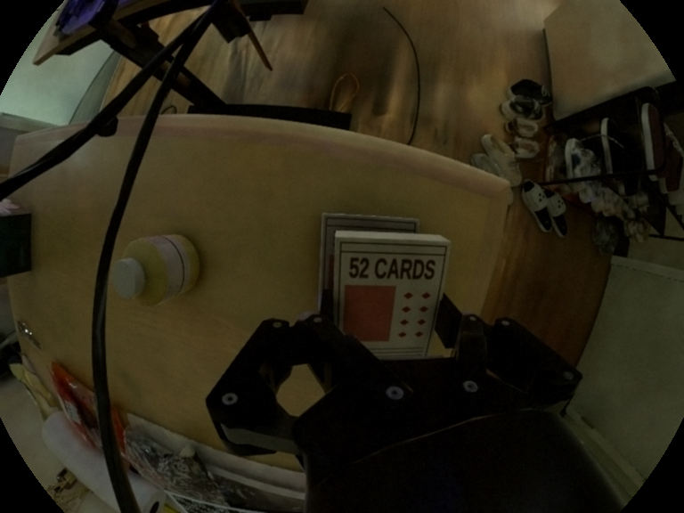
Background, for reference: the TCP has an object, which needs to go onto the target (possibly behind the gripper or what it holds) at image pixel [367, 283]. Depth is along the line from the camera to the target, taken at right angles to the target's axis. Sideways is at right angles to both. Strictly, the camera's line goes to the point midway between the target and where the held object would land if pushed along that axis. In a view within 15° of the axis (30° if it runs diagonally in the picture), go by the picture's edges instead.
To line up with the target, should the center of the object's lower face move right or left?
left
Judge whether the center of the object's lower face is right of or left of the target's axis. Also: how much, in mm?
6 mm right
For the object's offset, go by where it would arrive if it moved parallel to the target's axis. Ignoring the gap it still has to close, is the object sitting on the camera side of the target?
No
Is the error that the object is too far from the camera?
Yes
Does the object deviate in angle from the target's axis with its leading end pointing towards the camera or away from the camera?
towards
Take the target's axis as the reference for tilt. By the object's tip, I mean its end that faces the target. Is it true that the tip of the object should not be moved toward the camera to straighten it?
Yes
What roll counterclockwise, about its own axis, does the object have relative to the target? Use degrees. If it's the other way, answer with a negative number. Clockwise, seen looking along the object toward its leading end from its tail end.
1
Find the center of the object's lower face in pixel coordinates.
[383, 300]
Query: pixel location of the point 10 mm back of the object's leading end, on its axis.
[386, 307]
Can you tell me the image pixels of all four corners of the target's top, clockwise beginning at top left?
[321, 212], [420, 218], [407, 344], [317, 341]
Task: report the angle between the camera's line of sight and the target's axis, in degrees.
15
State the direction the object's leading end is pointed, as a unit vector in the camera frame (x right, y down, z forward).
[-0.01, -0.29, 0.96]
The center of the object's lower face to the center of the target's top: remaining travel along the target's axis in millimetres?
Hard to tell from nearly end-on: about 0 to 17 mm. A side view would settle it.
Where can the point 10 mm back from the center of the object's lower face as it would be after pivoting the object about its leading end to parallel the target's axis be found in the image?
[386, 305]
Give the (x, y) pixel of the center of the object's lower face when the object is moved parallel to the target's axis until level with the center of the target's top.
[382, 296]
